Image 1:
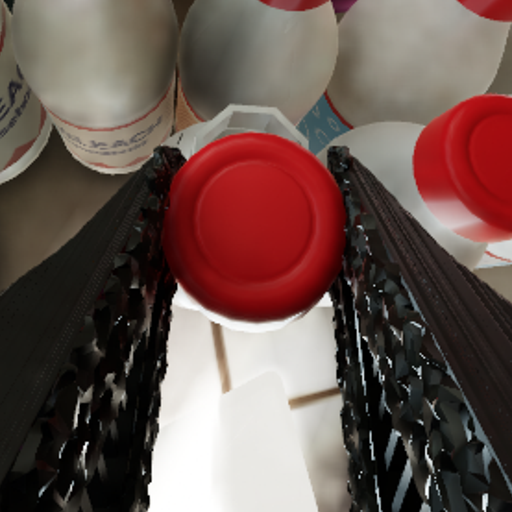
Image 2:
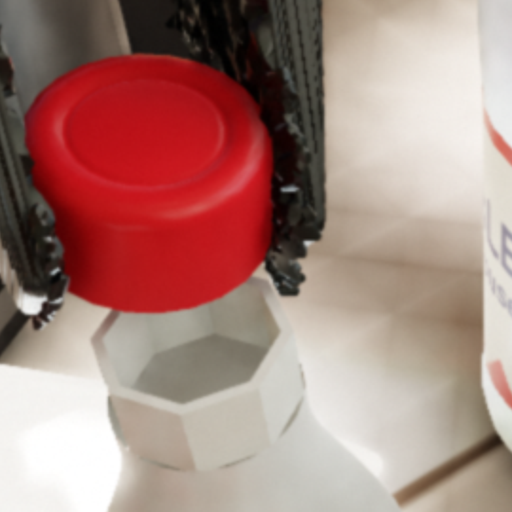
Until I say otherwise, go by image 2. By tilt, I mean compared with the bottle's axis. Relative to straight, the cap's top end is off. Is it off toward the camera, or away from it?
toward
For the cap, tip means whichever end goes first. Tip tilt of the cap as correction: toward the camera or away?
As correction, the tip should be tilted 3.9° toward the camera.
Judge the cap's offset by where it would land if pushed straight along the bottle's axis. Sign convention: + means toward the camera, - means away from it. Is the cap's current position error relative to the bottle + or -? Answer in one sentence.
The error is -.
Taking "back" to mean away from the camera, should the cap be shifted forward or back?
forward
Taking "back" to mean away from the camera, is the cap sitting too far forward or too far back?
too far back
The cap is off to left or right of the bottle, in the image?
Left
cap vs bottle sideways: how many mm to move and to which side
1.3 mm, right
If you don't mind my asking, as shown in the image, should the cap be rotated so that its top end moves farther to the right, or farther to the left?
Its top end should move 8.6° farther to the left.
